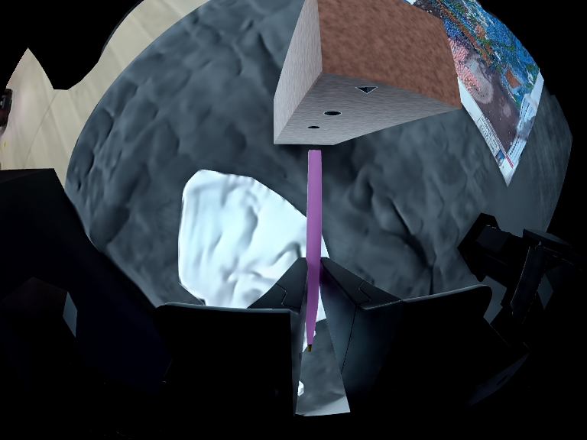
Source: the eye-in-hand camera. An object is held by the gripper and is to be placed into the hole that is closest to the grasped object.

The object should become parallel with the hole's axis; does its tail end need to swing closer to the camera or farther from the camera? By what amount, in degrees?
6° closer
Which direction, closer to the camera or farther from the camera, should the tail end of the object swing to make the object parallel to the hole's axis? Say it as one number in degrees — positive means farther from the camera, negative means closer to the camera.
-6
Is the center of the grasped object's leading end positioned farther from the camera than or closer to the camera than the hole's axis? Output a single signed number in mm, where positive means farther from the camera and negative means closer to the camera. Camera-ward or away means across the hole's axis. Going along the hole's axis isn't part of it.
-1.6
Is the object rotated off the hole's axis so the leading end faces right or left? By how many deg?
1° right
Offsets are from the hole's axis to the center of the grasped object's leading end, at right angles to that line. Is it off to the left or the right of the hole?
left
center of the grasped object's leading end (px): (314, 150)
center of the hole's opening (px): (332, 113)
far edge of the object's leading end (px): (315, 150)
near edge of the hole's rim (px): (332, 111)
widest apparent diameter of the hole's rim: 17 px
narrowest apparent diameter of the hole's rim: 4 px
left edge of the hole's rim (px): (324, 113)
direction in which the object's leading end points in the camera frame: [-0.01, -0.95, -0.31]
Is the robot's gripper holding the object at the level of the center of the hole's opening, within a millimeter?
no
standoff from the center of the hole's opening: 16.5 mm
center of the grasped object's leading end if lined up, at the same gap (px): (333, 150)
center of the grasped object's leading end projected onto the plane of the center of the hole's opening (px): (314, 112)
